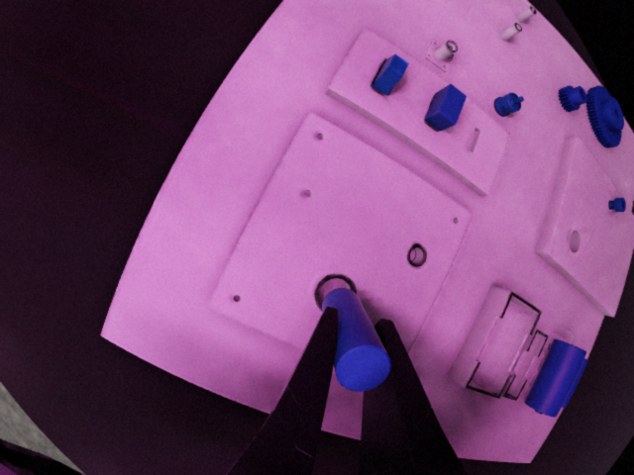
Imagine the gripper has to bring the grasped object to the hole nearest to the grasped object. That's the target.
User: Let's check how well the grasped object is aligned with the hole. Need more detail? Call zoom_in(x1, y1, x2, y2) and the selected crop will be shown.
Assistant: zoom_in(260, 240, 440, 420)
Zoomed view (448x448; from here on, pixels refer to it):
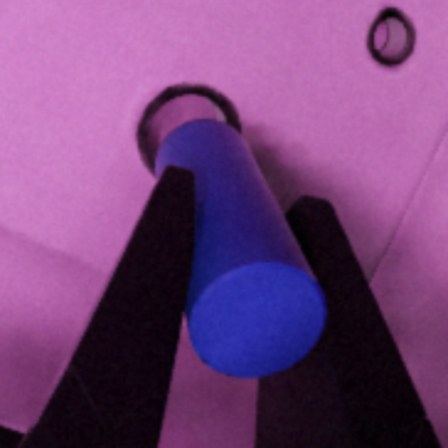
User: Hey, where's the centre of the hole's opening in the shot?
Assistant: (189, 136)
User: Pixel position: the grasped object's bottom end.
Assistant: (202, 162)
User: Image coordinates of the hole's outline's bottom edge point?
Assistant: (188, 177)
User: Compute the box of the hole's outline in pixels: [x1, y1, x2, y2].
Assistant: [147, 95, 229, 176]
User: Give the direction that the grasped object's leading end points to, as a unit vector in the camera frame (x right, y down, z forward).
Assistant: [-0.06, -0.18, 0.98]
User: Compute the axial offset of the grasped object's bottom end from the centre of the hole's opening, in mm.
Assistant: 29
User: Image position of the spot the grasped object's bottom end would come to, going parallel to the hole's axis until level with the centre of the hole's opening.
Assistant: (163, 127)
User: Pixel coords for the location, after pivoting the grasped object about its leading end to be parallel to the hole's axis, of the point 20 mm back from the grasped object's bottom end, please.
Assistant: (240, 195)
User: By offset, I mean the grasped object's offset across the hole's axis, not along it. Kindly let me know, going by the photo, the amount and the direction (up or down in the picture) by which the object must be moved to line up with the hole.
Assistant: Down, 2 mm
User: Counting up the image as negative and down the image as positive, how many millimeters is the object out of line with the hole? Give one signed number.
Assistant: -2 mm
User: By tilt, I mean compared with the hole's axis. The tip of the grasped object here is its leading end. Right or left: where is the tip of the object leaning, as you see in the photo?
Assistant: right
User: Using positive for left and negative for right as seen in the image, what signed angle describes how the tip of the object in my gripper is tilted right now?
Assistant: -8°
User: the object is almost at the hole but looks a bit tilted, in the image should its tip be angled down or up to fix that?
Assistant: its tip should be angled down.
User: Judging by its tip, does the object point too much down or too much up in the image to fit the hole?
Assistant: up
